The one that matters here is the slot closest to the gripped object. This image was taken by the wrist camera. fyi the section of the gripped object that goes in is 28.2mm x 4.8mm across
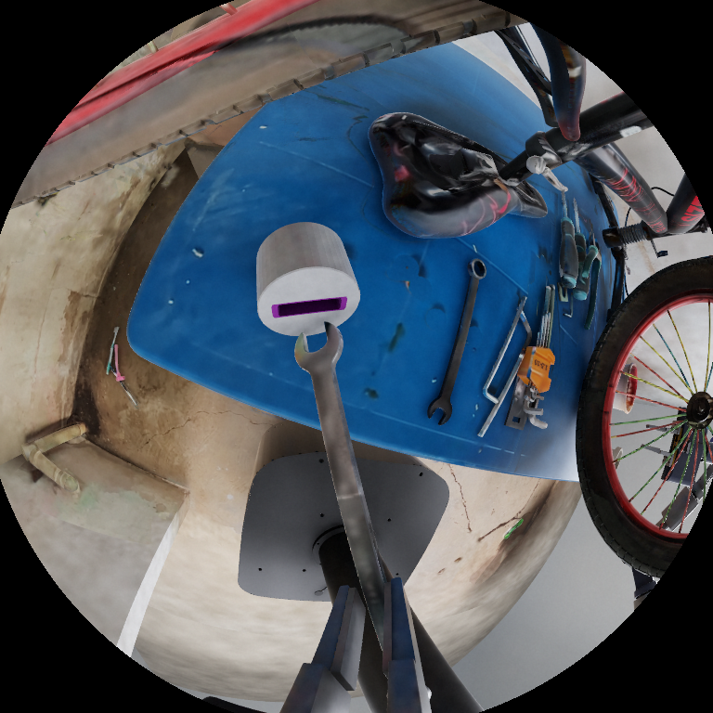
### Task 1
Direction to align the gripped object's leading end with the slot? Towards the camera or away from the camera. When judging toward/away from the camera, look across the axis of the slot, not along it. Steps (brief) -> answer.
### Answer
Leading end at [314, 328], slot at [309, 307]
Gap along the axis ≈ 1.7 mm
Pushed straight in, it lands at [314, 325]
Its miss has a component of 18.8 px away from the camera
Scale that way ≈ 1.13 px/mm
Offset = 18.8 / 1.13 = 16.6 mm
So: Towards
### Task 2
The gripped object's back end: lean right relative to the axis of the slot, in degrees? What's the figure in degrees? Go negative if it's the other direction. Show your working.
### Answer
Leading end at [314, 328]
50 mm back along its center line: [331, 415]
If it were straight, that would be at [333, 415]
The difference has a component of 2.0 px left
At about 2.12 px/mm, that's 2.0 / 2.12 = 0.9 mm
Its back end leans asin(0.9 / 50) = 1° that way, so its leading end points right
So: -1
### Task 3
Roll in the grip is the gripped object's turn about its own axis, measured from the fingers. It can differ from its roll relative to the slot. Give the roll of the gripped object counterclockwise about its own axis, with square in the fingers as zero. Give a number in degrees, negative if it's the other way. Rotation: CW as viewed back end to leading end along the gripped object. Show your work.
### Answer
Across its leading end, its midline runs from [300, 334] to [329, 320]
Square in the fingers, that would run from [298, 333] to [330, 322]
So it's rolled about 14° counterclockwise
So: 14
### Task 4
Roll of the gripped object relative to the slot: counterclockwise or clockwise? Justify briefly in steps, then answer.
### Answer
Across its leading end, its midline runs from [300, 334] to [329, 320]
Matched to the slot, that would run from [297, 330] to [331, 326]
So it's rolled about 33° counterclockwise
So: Counterclockwise
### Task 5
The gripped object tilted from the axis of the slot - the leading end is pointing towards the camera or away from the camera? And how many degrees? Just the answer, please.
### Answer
Towards, 1°
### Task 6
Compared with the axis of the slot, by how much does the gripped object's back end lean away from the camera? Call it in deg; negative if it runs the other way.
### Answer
1
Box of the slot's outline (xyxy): [277, 297, 342, 316]
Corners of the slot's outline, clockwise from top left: [277, 305], [342, 297], [340, 309], [278, 316]
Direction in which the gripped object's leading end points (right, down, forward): [-0.23, -0.88, 0.43]
